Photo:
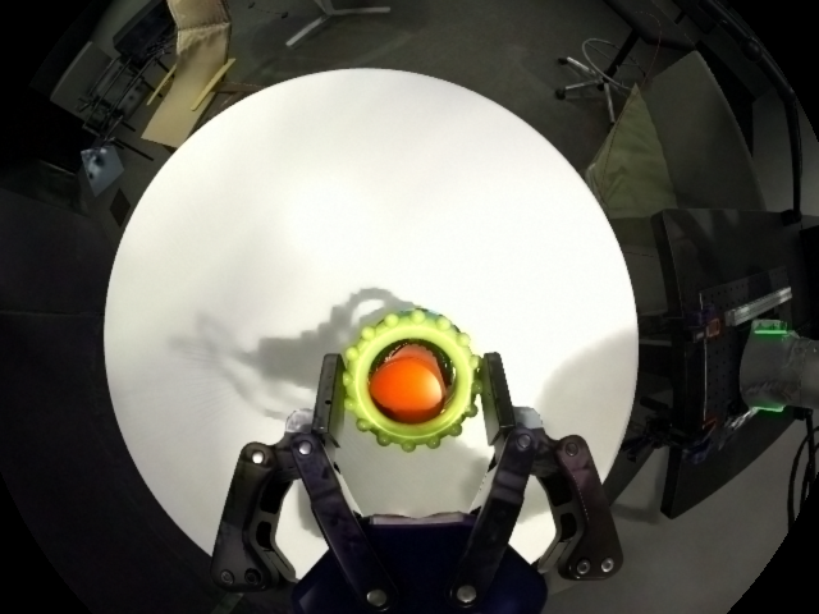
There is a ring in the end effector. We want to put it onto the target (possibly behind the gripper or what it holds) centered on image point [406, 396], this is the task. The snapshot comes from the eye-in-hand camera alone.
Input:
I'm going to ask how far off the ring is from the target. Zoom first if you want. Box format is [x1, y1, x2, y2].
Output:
[320, 280, 510, 470]
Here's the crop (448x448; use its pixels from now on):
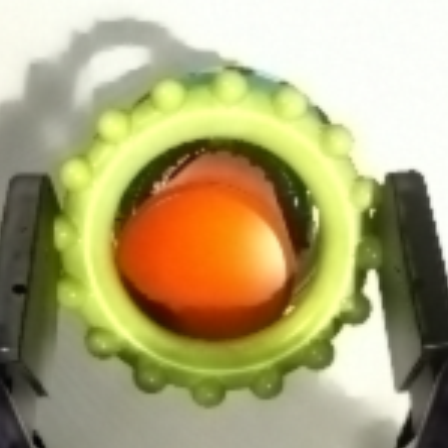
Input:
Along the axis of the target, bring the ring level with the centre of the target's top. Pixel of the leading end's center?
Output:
x=216, y=233
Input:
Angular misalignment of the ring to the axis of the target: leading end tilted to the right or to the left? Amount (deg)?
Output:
left, 5°
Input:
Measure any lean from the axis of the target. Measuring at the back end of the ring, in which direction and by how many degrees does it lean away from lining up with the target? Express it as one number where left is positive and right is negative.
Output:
-5°
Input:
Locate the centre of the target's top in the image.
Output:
x=202, y=276
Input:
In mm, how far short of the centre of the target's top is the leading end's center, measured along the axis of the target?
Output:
Hard to tell from nearly end-on: probably 0 to 9 mm. A look from the side would help.
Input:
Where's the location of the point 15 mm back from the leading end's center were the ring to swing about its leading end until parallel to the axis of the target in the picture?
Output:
x=211, y=251
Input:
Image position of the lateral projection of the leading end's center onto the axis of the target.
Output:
x=201, y=280
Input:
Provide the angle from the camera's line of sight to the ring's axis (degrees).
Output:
11°
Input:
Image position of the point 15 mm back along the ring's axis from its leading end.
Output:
x=218, y=250
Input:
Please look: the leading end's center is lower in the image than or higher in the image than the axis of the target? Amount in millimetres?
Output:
higher, 10 mm
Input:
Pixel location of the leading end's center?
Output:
x=215, y=236
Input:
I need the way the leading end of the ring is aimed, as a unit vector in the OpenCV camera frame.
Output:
[-0.03, 0.06, 1.00]
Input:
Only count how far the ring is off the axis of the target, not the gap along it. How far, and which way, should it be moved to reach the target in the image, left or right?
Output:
3 mm left
